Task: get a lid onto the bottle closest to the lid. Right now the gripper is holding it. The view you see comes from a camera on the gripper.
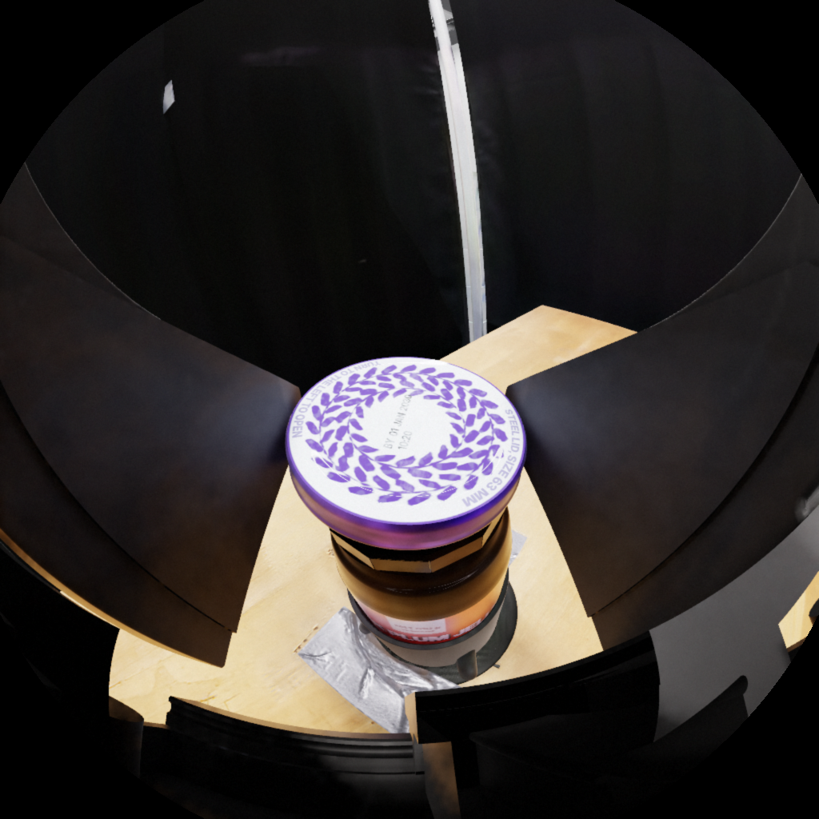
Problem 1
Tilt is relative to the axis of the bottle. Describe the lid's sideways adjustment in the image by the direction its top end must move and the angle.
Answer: Left, 8°
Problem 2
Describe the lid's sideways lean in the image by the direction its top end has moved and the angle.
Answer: Right, 8°
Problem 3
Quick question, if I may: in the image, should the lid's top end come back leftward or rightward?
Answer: It should come back 8° leftward.
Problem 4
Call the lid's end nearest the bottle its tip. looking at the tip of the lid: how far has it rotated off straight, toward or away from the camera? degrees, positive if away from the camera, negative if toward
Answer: +5°
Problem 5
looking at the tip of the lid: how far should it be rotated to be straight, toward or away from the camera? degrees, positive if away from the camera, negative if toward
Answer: -5°
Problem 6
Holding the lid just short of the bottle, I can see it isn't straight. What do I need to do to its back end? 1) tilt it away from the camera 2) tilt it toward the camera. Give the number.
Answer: 1
